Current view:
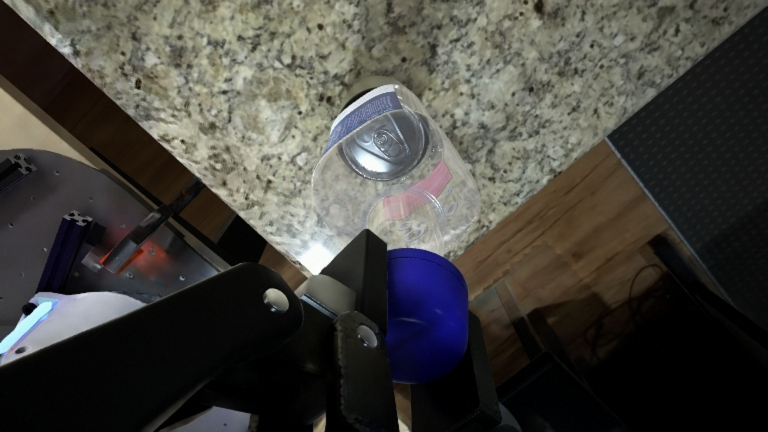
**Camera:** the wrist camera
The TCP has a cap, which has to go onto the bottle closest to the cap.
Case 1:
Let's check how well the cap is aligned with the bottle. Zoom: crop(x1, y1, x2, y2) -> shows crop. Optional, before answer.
crop(300, 170, 540, 410)
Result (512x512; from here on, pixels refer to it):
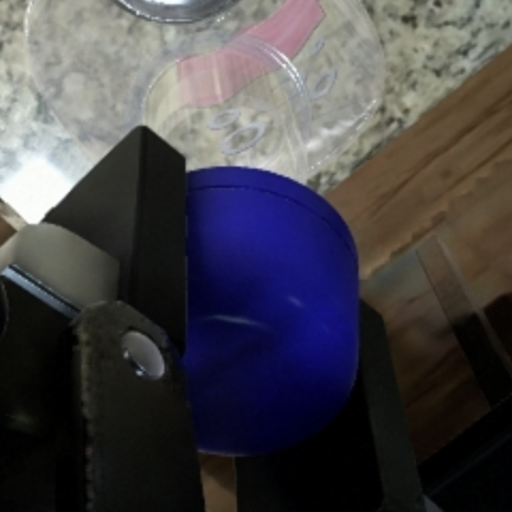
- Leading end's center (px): (236, 261)
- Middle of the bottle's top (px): (225, 171)
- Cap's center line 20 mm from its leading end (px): (224, 382)
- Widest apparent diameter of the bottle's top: 166 px
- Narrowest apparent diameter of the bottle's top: 150 px
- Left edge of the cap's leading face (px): (118, 267)
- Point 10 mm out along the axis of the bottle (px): (231, 199)
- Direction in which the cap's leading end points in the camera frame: [0.11, -0.54, 0.83]
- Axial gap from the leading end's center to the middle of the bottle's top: 28.9 mm
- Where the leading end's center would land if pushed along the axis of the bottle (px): (220, 169)
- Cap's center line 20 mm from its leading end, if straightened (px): (251, 350)
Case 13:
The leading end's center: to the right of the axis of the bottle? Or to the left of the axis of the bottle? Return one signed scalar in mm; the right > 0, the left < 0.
-0.8
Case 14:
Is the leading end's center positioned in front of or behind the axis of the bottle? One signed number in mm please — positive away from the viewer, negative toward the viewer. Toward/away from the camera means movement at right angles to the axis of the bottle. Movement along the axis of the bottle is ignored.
-0.4
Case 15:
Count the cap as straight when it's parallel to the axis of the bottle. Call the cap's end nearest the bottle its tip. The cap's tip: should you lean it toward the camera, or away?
away
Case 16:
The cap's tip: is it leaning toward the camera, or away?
toward
